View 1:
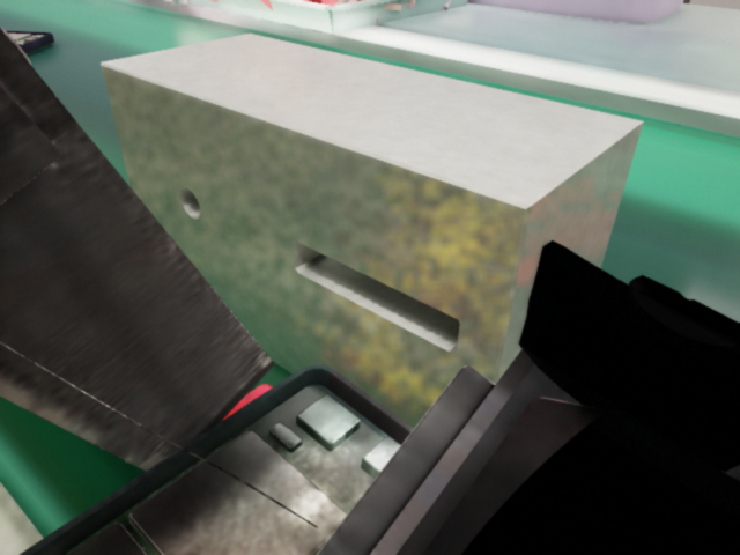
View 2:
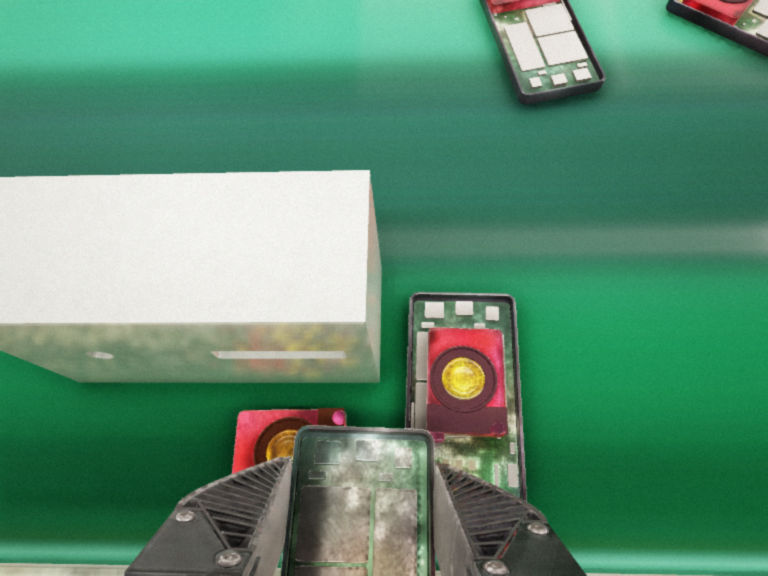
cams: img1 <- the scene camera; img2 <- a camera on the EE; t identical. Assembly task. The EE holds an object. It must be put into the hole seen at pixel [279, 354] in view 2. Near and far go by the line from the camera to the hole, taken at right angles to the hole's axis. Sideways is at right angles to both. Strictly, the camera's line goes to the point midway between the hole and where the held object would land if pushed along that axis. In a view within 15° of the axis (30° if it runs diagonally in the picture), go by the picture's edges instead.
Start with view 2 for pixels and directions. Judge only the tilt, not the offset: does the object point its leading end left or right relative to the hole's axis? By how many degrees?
1° right
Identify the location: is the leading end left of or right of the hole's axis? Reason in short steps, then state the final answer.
Leading end at (365, 429), hole at (279, 354)
Gap along the axis ≈ 27.2 mm
Pushed straight in, it lands at (367, 357)
Its miss has a component of 87.8 px right
Scale that way ≈ 2.61 px/mm
Offset = 87.8 / 2.61 = 33.6 mm
So: right
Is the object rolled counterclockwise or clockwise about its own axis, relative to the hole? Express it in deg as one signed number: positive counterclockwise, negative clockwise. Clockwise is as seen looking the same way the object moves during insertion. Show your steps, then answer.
Across its leading end, its midline runs from (300, 426) to (428, 431)
Matched to the hole, that would run from (301, 428) to (429, 429)
So it's rolled about 6° clockwise
So: -6
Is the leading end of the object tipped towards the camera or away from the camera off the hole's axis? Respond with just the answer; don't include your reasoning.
away
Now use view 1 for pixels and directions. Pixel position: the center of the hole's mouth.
(367, 293)
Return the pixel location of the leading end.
(412, 443)
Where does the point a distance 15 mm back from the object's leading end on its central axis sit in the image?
(359, 495)
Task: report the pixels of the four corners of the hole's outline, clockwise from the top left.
(292, 239), (460, 320), (455, 355), (294, 271)
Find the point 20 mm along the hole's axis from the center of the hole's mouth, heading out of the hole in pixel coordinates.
(309, 333)
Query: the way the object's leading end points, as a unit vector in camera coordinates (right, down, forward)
[0.64, -0.38, 0.67]
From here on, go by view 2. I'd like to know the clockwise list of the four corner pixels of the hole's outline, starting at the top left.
(209, 351), (344, 351), (347, 358), (218, 358)
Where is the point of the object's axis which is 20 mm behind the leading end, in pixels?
(363, 487)
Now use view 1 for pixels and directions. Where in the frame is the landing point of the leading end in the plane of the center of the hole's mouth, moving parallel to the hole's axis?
(488, 365)
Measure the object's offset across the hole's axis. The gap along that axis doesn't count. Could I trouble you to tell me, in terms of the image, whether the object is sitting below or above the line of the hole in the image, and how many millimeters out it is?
Below, 29.8 mm
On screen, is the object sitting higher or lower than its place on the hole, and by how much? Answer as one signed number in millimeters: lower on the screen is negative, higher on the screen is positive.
-29.8 mm
